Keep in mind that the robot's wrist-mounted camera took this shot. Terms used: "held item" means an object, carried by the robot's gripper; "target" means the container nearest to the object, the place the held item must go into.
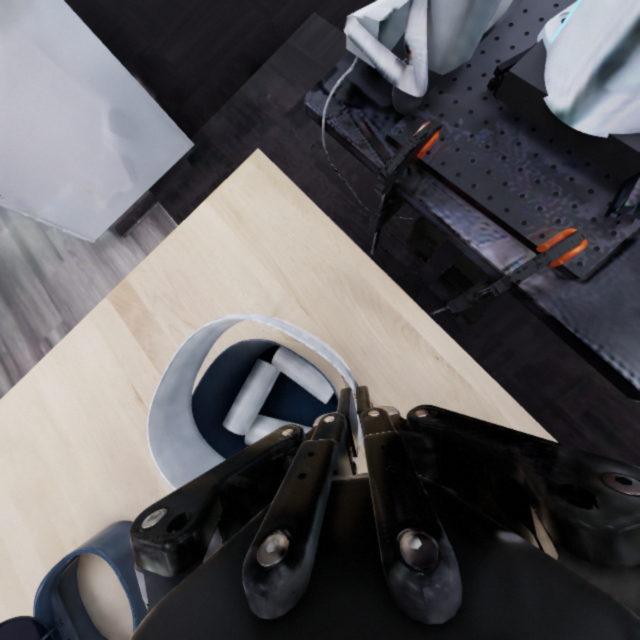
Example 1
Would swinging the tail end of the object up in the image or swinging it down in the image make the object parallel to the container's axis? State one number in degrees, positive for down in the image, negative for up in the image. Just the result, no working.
-10
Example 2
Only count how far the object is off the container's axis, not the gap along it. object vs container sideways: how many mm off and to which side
15.0 mm, right
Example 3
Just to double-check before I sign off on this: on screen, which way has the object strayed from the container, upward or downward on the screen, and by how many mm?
Upward, 20.9 mm
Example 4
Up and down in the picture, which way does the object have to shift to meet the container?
Down
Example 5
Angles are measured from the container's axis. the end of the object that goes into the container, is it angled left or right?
left
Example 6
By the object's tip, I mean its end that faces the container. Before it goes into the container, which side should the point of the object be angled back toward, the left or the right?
It should be angled back toward the right.
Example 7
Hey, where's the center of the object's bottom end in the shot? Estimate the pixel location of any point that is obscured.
(270, 401)
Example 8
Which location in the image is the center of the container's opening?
(259, 422)
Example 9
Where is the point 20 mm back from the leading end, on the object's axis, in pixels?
(261, 413)
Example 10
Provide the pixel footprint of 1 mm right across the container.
1.1
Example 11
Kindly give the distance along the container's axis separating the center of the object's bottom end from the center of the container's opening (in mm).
14.9
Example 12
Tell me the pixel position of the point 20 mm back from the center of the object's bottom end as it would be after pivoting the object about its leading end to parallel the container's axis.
(259, 408)
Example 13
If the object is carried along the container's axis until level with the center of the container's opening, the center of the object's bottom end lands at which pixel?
(276, 397)
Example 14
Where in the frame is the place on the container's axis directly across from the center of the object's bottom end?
(251, 428)
